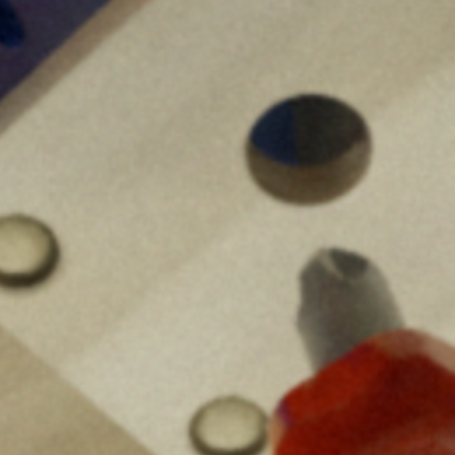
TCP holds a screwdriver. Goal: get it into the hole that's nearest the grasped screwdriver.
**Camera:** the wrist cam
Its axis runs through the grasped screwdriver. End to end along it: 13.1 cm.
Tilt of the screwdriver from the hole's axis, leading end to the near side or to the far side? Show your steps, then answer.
Leading end at [326, 263]
30 mm back along its center line: [365, 366]
If it were straight, that would be at [343, 424]
The difference has a component of 51.7 px to the near side
At about 8.49 px/mm, that's 51.7 / 8.49 = 6.1 mm
Its back end leans asin(6.1 / 30) = 12° that way, so its leading end points to the far side
Answer: Far side
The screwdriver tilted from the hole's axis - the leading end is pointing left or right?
Left
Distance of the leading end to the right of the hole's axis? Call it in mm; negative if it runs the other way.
0.7
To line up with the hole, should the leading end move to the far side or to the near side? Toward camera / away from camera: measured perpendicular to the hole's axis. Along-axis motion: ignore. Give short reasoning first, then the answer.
Leading end at [326, 263], hole at [309, 151]
Gap along the axis ≈ 29.1 mm
Pushed straight in, it lands at [313, 133]
Its miss has a component of 17.2 px to the near side
Scale that way ≈ 7.54 px/mm
Offset = 17.2 / 7.54 = 2.3 mm
Answer: Far side
